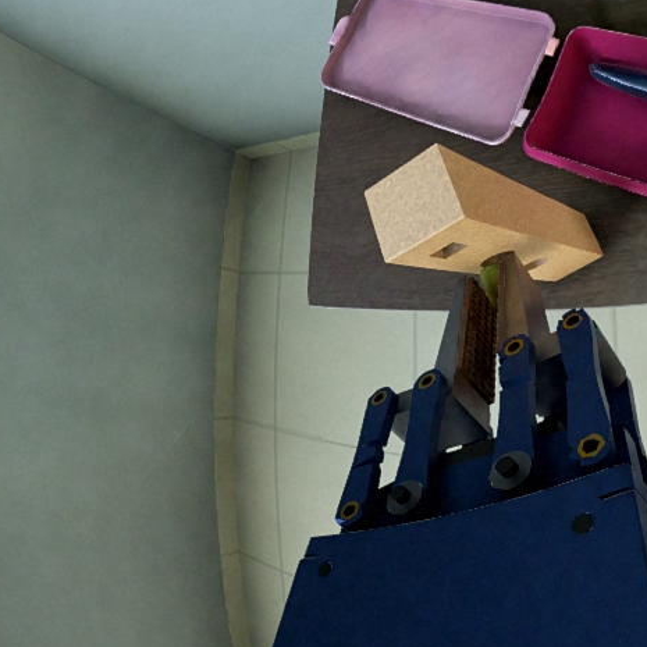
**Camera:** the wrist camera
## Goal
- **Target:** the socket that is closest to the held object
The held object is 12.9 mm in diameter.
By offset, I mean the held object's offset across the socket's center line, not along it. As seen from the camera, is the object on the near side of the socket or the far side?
far
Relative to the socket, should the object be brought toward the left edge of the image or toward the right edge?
It should be brought toward the right edge.
